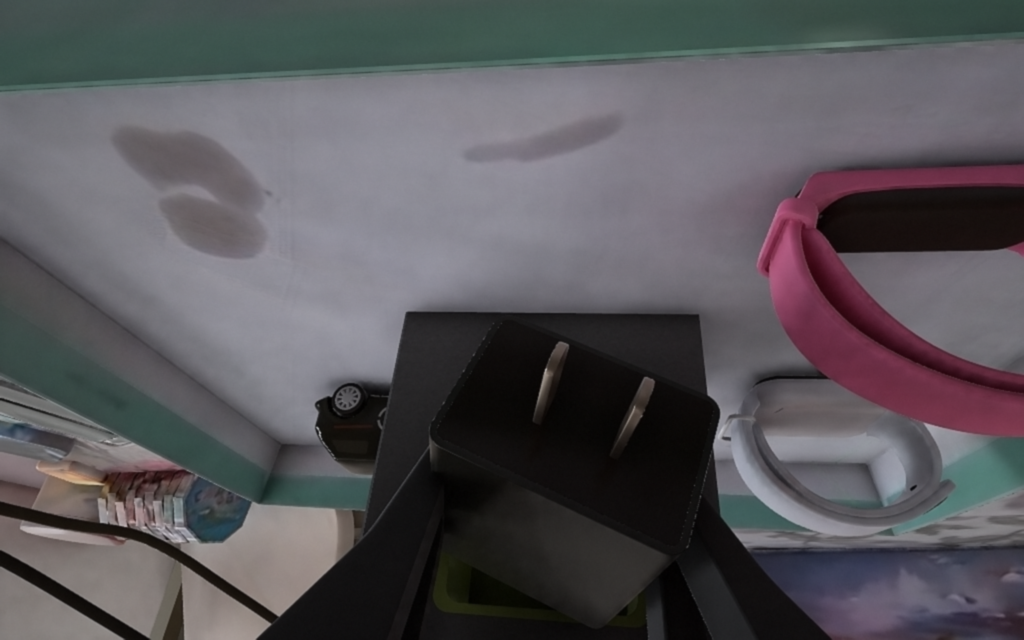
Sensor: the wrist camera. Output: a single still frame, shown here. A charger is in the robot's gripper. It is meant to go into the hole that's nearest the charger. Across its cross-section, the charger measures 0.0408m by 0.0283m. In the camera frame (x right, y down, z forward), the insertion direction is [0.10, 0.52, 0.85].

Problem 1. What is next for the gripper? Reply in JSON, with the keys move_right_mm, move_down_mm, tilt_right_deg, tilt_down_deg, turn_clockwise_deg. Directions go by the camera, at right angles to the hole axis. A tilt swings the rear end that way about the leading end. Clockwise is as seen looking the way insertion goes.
{"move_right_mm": 0.4, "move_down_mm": 0.4, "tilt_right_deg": -11, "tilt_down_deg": 7, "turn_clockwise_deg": -20}

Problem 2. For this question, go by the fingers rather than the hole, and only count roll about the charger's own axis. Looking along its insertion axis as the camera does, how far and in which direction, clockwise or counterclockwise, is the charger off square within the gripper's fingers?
It's 19° clockwise off square in the fingers.

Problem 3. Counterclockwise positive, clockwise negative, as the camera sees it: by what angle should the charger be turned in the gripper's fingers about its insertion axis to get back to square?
19°

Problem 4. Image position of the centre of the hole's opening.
(542, 536)

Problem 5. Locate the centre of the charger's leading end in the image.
(539, 528)

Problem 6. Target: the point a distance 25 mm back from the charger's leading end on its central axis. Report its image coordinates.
(555, 485)

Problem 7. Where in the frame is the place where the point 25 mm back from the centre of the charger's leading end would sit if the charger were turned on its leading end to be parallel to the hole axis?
(531, 501)

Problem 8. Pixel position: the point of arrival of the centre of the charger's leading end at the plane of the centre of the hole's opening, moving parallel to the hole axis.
(540, 534)

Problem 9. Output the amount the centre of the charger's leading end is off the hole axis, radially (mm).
0.6
